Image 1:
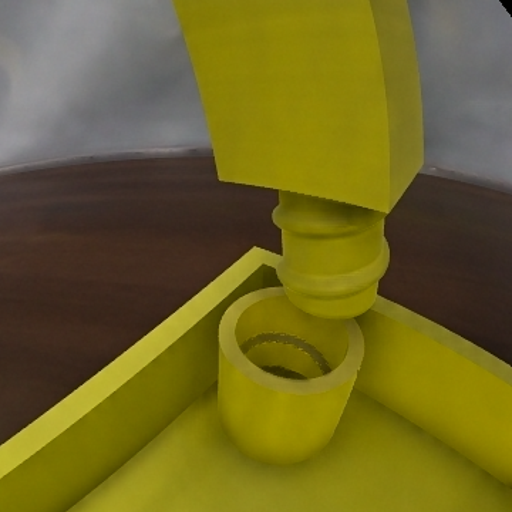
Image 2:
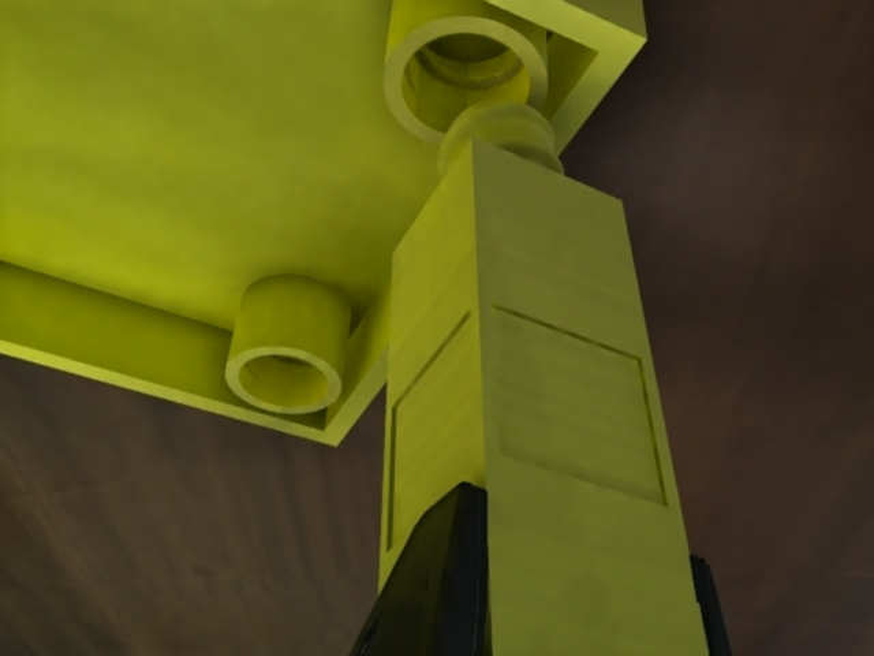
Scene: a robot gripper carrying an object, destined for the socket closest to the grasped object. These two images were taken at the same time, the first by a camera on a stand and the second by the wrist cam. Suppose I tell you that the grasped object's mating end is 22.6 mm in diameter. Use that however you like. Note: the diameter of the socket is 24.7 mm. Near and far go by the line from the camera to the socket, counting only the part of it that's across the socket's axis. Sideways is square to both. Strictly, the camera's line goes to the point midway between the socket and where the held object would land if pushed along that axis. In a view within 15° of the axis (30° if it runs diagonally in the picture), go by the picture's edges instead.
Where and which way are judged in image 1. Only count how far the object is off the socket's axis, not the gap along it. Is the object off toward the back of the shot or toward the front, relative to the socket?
Toward the back

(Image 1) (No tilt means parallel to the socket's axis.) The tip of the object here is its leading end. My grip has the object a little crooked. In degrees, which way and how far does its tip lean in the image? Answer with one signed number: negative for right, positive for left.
-4°

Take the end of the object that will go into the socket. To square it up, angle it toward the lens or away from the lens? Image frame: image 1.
Away from the lens

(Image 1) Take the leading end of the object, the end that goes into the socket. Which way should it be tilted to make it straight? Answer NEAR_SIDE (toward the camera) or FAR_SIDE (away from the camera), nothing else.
FAR_SIDE

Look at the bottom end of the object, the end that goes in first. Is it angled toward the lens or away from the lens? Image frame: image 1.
toward

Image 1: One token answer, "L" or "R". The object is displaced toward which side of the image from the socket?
R

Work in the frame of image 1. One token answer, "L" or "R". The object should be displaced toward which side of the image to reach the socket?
L

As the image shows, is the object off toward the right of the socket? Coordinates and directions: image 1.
Yes
